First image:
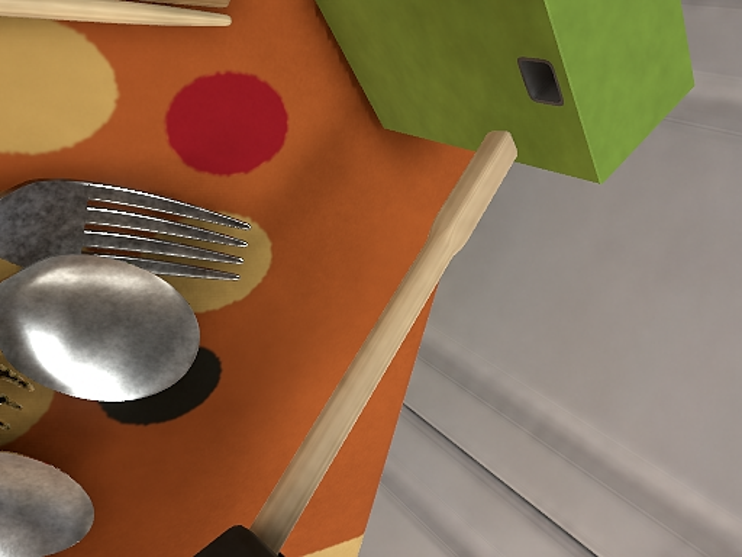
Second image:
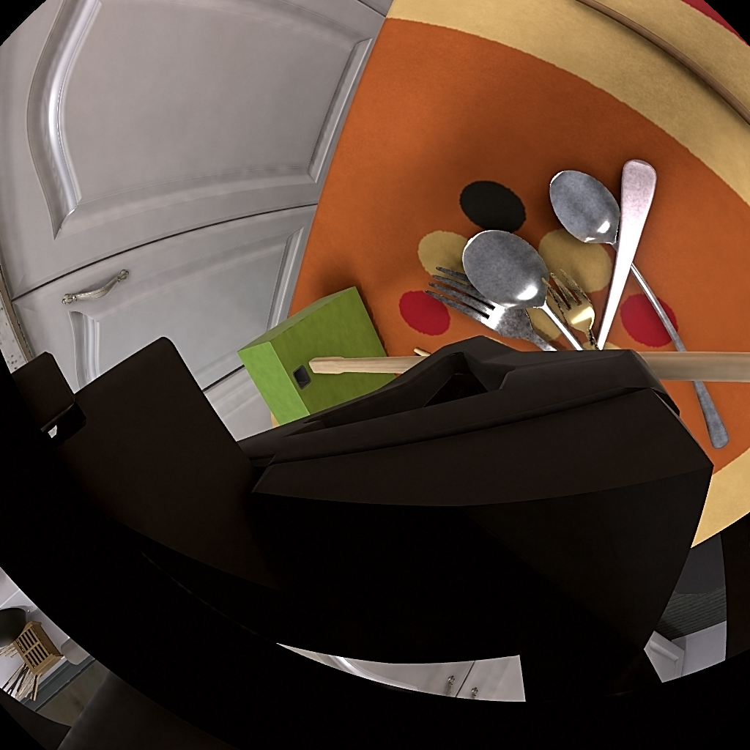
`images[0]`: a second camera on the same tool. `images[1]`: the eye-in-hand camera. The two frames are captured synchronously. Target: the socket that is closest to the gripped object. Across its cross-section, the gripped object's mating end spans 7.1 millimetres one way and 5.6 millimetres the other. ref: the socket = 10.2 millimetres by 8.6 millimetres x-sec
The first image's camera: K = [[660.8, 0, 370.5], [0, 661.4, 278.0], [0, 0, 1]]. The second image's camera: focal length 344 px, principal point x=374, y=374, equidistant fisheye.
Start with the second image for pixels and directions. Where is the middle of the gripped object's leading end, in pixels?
x=314, y=365
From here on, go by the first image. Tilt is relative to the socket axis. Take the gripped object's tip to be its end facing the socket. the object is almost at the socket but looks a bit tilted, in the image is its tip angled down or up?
its tip is angled up.
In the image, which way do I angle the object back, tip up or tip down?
Tip down
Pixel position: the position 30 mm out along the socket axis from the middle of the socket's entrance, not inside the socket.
x=447, y=171
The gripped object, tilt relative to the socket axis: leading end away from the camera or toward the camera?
Away
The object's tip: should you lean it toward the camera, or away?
toward
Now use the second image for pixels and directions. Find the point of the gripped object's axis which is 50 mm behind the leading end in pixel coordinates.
x=367, y=364
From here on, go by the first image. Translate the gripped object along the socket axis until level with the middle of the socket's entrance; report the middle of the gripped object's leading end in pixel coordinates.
x=544, y=102
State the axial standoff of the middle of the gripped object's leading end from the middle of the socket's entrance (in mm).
14 mm
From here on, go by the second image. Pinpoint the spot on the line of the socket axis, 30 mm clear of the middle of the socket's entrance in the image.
x=338, y=371
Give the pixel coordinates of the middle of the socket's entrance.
x=302, y=377
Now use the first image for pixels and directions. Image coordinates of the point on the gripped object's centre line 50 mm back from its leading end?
x=393, y=325
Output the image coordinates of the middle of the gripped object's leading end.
x=504, y=141
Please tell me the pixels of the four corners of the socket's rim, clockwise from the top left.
x=518, y=60, x=549, y=63, x=562, y=103, x=532, y=98
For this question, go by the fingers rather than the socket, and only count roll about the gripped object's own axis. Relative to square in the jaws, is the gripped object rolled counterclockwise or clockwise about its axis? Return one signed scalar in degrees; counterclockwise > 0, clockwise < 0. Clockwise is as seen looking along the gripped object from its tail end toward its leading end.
-1.4
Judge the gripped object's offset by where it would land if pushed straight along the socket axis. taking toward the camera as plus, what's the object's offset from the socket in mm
-4 mm
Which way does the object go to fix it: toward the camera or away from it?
Toward the camera, 4 mm.
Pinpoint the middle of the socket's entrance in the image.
x=540, y=81
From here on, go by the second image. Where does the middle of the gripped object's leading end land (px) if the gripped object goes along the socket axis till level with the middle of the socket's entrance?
x=298, y=368
